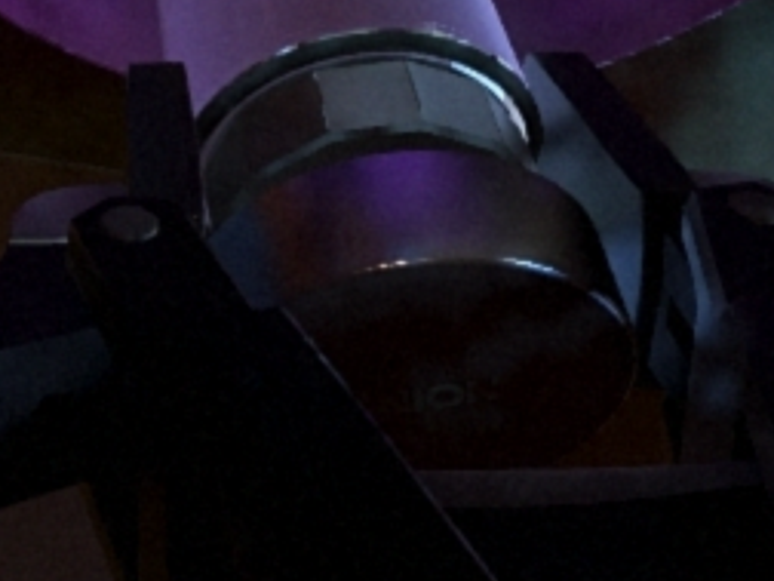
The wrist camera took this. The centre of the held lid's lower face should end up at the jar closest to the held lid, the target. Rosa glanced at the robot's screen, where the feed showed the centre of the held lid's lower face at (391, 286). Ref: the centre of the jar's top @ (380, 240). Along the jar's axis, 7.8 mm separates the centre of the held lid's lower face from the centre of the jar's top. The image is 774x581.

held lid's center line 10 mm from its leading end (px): (410, 372)
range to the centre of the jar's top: 15.6 cm
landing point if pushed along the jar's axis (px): (376, 227)
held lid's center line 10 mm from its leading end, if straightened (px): (413, 370)
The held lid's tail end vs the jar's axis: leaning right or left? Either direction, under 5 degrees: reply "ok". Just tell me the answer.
ok
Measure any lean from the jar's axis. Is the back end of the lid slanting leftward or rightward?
It slants leftward.
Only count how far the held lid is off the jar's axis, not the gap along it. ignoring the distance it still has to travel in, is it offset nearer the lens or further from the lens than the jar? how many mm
nearer the lens, 2 mm
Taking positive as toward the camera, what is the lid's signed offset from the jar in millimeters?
+2 mm
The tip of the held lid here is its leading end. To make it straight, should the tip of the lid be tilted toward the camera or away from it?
The tip should be tilted 1.7° away from the camera.
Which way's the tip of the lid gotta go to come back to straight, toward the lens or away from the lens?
Away
